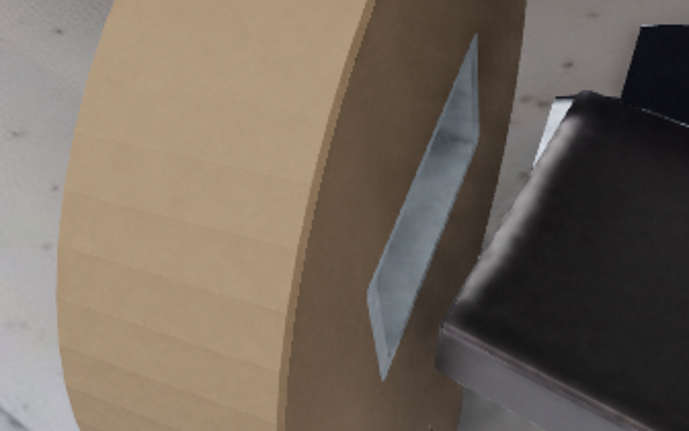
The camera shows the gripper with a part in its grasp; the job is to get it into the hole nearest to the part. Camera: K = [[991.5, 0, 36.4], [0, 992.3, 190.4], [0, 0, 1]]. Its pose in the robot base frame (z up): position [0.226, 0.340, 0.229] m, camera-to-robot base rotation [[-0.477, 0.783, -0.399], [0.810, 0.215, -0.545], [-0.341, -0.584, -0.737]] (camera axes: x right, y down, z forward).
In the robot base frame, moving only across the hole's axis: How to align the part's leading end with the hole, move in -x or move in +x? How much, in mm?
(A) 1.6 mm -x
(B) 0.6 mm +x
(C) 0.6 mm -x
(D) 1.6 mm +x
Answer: A
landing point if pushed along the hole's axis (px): (426, 215)
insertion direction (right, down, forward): [-0.81, -0.22, 0.55]
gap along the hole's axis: 11.0 mm
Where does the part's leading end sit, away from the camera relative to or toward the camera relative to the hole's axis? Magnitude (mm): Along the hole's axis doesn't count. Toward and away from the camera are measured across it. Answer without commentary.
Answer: 0.8 mm toward
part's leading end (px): (503, 232)
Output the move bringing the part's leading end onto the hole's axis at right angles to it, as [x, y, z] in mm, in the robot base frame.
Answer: [-1.6, 0.0, 0.1]
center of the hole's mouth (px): (429, 206)
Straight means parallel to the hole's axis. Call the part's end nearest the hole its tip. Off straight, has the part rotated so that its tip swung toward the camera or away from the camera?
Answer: Toward the camera
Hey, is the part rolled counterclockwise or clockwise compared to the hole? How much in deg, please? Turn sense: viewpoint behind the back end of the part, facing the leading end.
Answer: 10° counterclockwise
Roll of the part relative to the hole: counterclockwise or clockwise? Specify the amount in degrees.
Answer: 10° counterclockwise
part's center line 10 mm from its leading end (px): (573, 264)
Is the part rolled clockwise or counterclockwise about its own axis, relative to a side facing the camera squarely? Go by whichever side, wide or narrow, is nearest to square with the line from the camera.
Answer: clockwise
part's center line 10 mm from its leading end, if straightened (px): (579, 249)
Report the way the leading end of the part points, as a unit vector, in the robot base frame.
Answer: [-0.17, -0.97, 0.16]
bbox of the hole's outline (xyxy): [375, 52, 473, 360]
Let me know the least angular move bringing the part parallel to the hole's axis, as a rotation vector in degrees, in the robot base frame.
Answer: [9, 0, 10]
